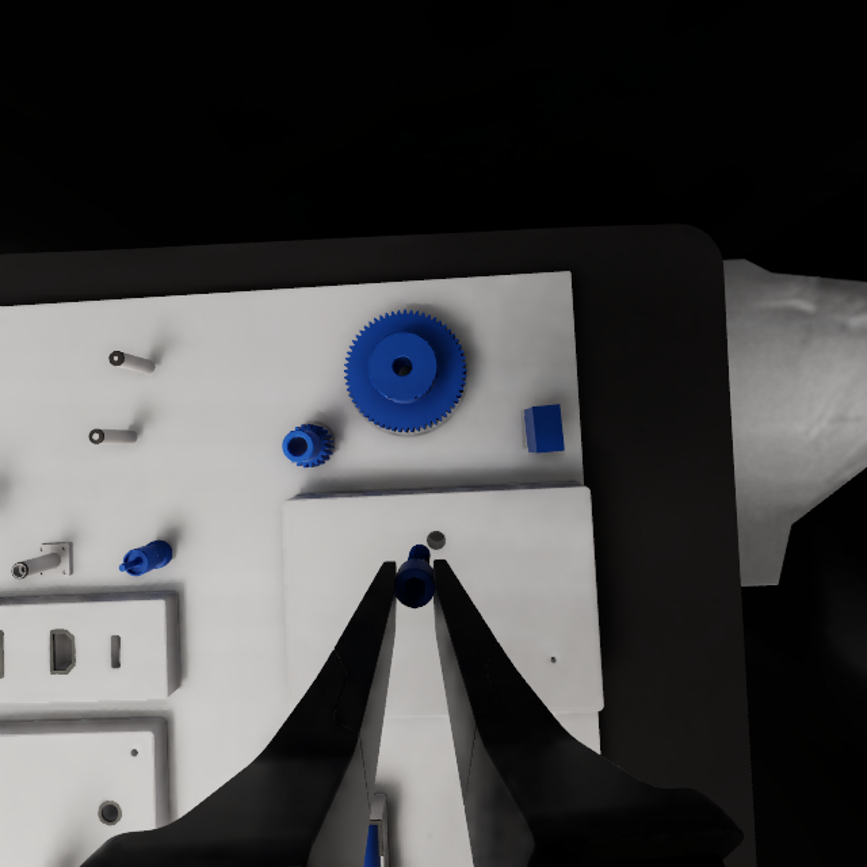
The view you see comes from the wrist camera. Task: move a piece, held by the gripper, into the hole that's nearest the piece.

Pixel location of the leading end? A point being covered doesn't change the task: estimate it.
[419, 554]
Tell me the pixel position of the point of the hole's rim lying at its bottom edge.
[436, 549]
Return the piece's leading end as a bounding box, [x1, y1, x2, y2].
[409, 543, 430, 564]
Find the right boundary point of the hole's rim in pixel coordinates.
[445, 540]
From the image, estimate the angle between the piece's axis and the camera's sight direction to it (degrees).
21°
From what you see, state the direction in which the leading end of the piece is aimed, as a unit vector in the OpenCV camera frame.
[0.02, -0.03, 1.00]
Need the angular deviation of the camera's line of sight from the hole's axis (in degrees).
15°
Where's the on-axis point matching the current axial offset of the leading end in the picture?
[434, 563]
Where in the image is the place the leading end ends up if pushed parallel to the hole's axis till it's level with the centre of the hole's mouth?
[424, 532]
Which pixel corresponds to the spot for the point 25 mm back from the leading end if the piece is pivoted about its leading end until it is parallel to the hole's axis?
[414, 579]
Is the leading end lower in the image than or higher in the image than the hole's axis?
higher
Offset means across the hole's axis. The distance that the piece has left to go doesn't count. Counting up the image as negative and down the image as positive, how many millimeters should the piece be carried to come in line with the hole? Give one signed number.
+3.7 mm
